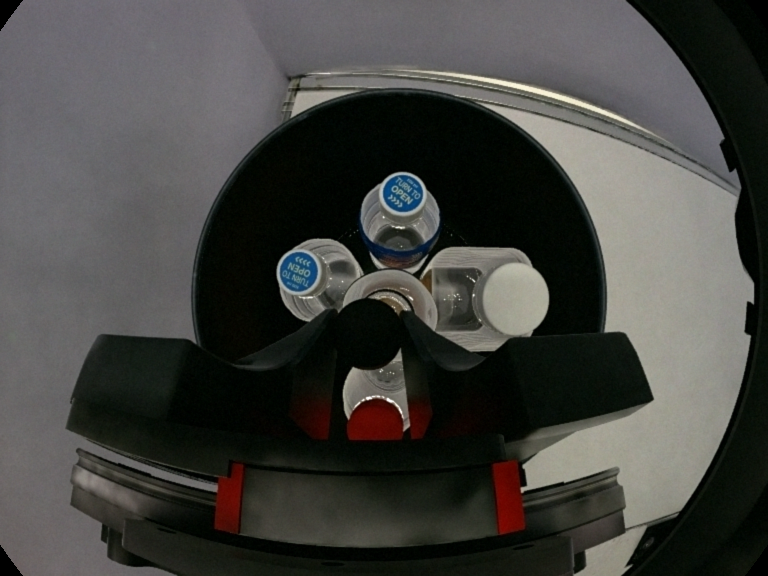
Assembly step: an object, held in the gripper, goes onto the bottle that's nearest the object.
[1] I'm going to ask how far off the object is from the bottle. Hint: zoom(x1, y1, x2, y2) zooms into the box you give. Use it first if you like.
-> zoom(280, 260, 440, 420)
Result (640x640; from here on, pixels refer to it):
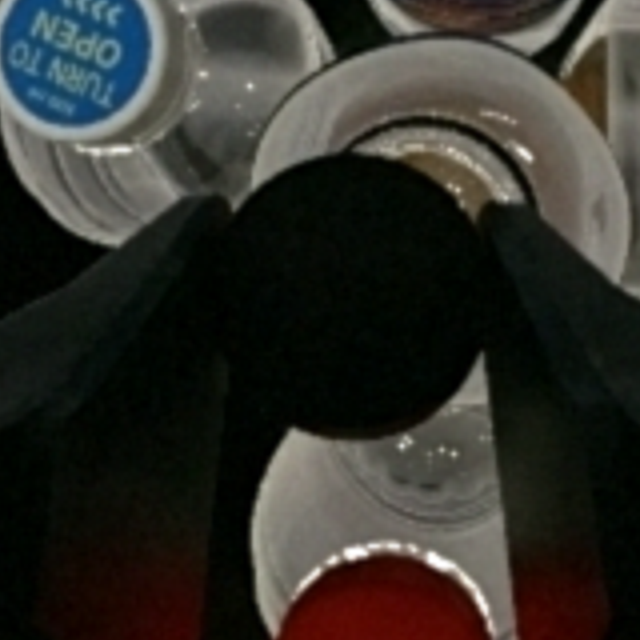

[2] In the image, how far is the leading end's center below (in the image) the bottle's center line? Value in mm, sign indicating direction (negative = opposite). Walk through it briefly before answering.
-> Leading end at (352, 308), bottle at (417, 239)
Gap along the axis ≈ 13.4 mm
Pushed straight on, it lands at (364, 295)
Its miss has a component of 56.0 px down in the image
Scale that way ≈ 8.2 px/mm
Offset = 56.0 / 8.2 = 6.8 mm
Answer: +6.8

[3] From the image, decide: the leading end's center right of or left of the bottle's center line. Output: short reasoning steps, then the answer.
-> Leading end at (352, 308), bottle at (417, 239)
Gap along the axis ≈ 13.4 mm
Pushed straight on, it lands at (364, 295)
Its miss has a component of 52.3 px left
Scale that way ≈ 8.22 px/mm
Offset = 52.3 / 8.22 = 6.4 mm
Answer: Left

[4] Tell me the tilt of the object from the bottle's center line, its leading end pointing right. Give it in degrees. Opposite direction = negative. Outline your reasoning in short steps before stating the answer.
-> Leading end at (352, 308)
10 mm back along its center line: (349, 287)
If it were straight, that would be at (342, 319)
The difference has a component of 7.1 px right
At about 9.6 px/mm, that's 7.1 / 9.6 = 0.7 mm
Its tail end leans asin(0.7 / 10) = 4° that way, so its leading end points left
Answer: -4

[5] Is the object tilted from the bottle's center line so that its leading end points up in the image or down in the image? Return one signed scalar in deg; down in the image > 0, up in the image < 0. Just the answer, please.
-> +19

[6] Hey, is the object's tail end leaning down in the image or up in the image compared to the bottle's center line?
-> Up

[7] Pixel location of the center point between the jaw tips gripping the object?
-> (351, 184)

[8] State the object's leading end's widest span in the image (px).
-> 270

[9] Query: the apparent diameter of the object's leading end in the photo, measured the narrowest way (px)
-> 261

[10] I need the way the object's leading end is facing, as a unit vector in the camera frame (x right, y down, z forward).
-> [-0.02, 0.36, 0.93]
